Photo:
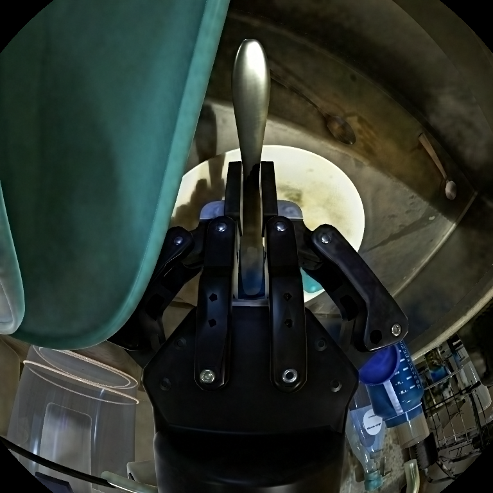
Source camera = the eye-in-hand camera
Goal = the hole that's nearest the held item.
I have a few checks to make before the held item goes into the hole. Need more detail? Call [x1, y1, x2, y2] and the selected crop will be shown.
[200, 230, 300, 330]
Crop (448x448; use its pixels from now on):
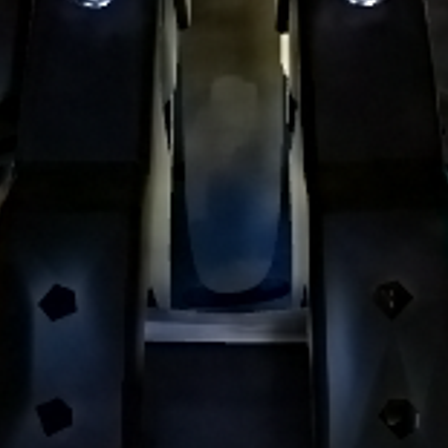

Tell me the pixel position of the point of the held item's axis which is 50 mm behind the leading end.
[234, 89]

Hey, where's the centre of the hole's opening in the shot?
[236, 292]

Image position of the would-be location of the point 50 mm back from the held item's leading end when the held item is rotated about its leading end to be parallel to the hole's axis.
[232, 106]

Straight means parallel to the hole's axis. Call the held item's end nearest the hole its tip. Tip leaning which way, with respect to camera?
Toward the camera.

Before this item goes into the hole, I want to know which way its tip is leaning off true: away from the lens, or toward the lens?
Toward the lens

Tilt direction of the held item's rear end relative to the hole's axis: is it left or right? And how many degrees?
0°

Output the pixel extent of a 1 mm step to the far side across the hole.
4.1

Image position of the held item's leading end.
[233, 291]

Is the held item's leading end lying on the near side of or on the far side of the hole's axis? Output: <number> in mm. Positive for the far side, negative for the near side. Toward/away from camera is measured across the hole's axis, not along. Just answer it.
-0.1

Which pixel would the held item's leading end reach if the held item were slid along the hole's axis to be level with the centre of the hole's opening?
[233, 293]
